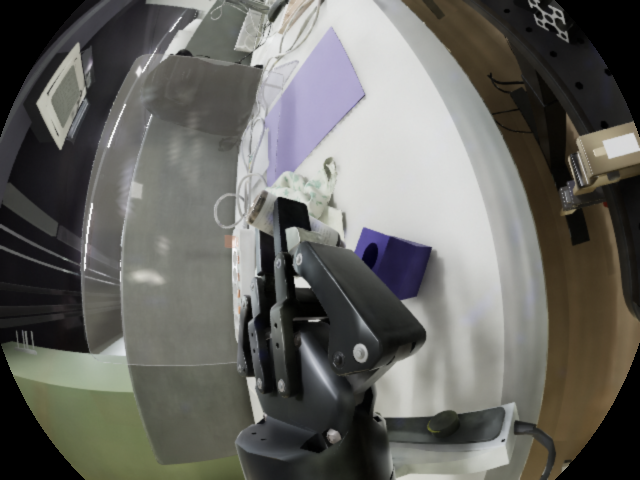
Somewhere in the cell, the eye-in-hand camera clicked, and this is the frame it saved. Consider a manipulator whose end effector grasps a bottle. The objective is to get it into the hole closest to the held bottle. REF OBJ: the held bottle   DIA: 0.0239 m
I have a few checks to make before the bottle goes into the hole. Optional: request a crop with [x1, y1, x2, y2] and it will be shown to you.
[250, 140, 440, 330]
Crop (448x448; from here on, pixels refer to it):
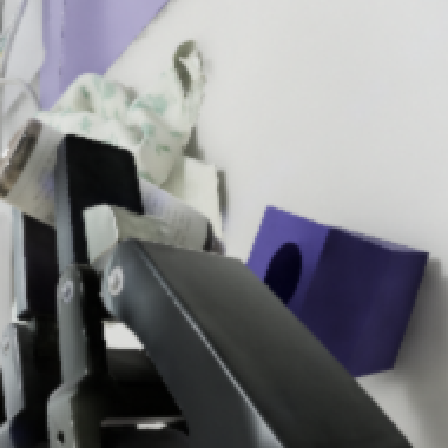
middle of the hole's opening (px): [281, 276]
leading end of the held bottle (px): [208, 261]
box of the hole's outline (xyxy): [262, 242, 301, 312]
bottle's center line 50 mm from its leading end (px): [71, 187]
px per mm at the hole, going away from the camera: 1.4
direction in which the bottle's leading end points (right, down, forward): [0.79, 0.42, 0.44]
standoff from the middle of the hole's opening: 28.3 mm
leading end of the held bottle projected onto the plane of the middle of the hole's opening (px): [284, 284]

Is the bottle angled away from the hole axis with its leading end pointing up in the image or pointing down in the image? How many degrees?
down, 9 deg

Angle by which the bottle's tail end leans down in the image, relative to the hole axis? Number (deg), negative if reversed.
-9

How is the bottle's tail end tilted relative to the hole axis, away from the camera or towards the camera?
towards

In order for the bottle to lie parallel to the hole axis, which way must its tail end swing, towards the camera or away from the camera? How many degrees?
away, 11 deg

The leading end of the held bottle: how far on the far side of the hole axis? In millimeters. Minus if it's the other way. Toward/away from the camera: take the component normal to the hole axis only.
-4.0

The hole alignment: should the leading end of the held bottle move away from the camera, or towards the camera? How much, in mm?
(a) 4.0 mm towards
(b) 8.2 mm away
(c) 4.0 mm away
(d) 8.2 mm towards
c

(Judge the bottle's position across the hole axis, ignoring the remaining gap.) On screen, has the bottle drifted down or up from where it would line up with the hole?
Down

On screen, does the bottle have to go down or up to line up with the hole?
Up
